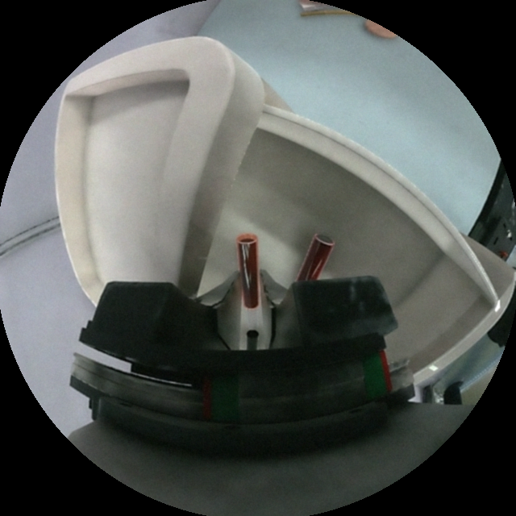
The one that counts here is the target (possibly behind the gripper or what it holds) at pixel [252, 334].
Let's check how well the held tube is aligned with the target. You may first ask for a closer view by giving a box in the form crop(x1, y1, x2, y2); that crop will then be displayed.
crop(210, 270, 310, 370)
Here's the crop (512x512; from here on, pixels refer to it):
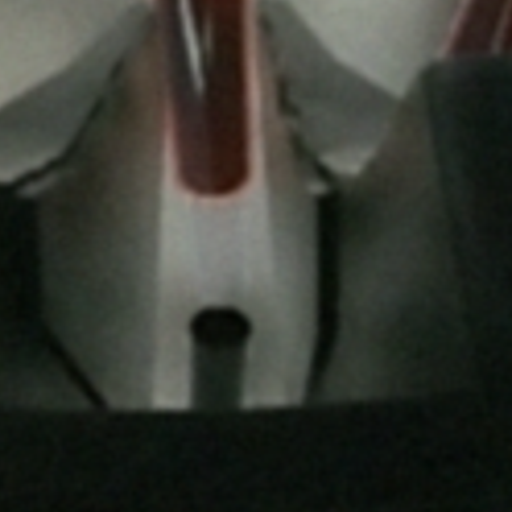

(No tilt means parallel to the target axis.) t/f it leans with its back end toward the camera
true

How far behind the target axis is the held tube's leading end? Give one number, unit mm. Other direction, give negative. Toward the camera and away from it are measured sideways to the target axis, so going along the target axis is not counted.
-2

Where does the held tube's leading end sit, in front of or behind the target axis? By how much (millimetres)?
In front, 2 mm

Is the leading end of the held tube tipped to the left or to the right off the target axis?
Right

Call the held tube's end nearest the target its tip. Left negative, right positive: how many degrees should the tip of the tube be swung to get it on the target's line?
-4°
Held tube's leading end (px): (223, 288)
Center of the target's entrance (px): (220, 327)
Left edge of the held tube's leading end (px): (197, 287)
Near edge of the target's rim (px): (219, 348)
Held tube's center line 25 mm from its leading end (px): (217, 210)
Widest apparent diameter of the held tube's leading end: 52 px
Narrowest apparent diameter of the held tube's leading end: 41 px
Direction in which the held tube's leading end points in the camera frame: [0.02, 0.83, 0.56]
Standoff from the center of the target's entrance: 16 mm
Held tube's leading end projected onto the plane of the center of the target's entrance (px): (220, 336)
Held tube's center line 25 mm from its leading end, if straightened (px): (227, 197)
